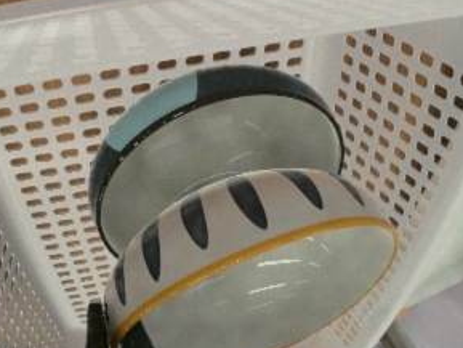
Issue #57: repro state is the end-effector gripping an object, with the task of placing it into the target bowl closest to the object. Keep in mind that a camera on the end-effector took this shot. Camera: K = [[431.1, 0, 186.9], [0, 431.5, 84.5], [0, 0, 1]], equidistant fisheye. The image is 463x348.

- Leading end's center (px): (218, 212)
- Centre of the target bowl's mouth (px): (229, 202)
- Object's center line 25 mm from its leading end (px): (239, 260)
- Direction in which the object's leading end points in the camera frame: [-0.28, -0.56, 0.78]
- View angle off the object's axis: 56°
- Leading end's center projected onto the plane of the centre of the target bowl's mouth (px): (216, 207)
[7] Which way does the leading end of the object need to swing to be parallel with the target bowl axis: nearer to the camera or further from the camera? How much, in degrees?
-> 4° further
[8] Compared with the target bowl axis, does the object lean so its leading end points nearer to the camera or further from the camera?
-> Nearer
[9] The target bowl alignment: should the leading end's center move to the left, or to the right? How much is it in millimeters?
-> 6.0 mm right
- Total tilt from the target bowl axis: 4°
